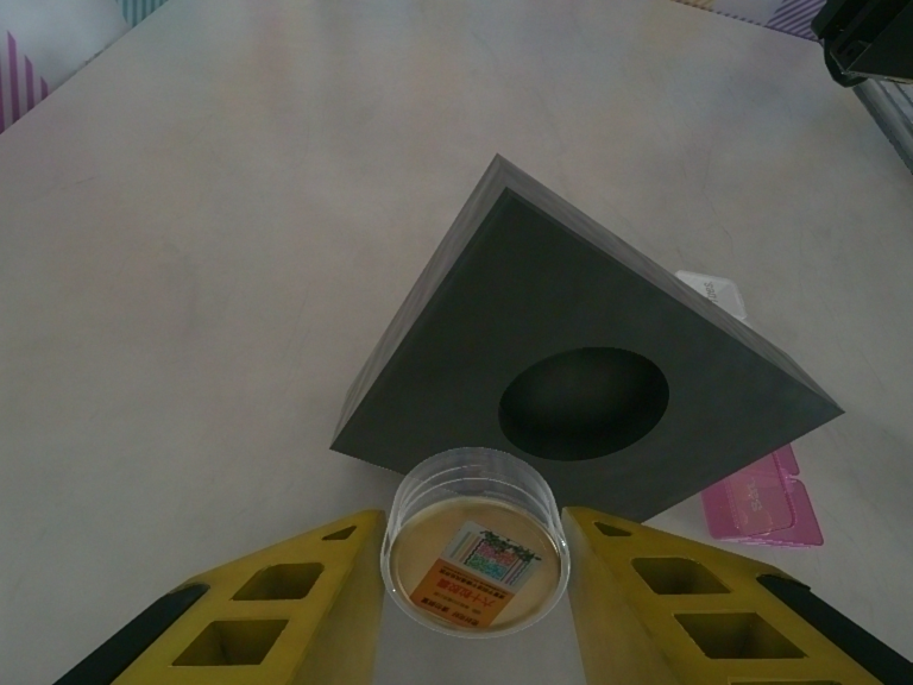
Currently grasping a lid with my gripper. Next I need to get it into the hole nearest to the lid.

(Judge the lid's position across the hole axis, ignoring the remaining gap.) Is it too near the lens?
No
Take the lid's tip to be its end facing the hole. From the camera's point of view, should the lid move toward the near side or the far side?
Toward the near side.
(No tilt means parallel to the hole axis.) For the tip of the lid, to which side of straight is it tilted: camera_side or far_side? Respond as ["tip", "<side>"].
["tip", "far_side"]
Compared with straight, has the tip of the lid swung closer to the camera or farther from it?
farther
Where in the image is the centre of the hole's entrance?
(581,411)
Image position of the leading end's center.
(474,517)
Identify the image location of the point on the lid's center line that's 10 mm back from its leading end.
(474,551)
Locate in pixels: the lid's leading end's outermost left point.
(394,527)
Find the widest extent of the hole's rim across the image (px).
173
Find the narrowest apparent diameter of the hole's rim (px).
111
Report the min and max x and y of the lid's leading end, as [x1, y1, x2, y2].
[393, 446, 556, 580]
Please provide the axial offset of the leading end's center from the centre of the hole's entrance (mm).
16.0
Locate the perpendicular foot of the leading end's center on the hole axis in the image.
(599,470)
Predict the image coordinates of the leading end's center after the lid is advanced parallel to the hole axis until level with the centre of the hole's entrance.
(472,460)
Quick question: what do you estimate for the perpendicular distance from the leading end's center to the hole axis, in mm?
32.1
